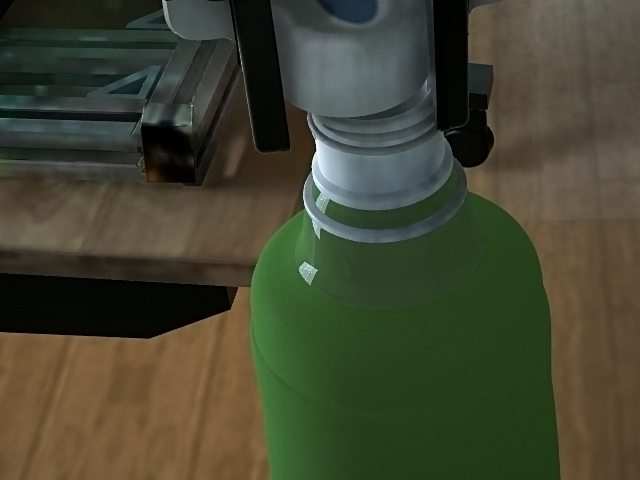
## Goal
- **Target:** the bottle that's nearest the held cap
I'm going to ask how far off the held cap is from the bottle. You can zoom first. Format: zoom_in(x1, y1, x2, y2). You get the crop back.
zoom_in(190, 0, 460, 270)
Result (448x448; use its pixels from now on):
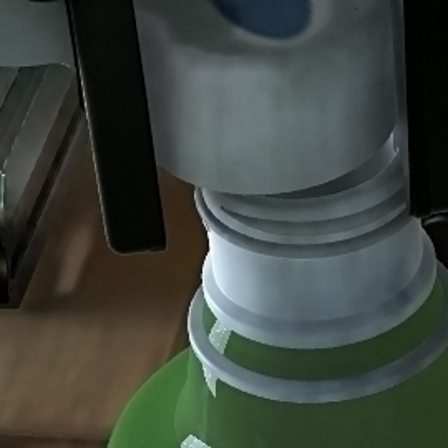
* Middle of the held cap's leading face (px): [269, 116]
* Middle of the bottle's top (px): [305, 143]
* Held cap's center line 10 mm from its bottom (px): [261, 44]
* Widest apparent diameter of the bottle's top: 219 px
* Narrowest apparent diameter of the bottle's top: 120 px
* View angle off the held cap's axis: 54°
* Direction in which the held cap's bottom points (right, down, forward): [0.10, 0.74, 0.67]
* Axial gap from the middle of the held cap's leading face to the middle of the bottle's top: 6 mm
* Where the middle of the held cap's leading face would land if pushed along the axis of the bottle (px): [273, 157]
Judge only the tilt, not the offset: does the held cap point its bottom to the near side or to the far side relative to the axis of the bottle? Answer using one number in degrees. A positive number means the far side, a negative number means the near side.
3
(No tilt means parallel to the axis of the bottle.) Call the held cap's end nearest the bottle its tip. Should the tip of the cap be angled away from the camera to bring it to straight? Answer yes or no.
no
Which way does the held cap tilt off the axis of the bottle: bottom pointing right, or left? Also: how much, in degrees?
0°
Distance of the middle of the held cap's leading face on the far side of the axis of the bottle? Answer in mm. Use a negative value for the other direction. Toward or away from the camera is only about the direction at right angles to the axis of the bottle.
-2
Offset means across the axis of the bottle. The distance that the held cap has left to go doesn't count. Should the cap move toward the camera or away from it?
away
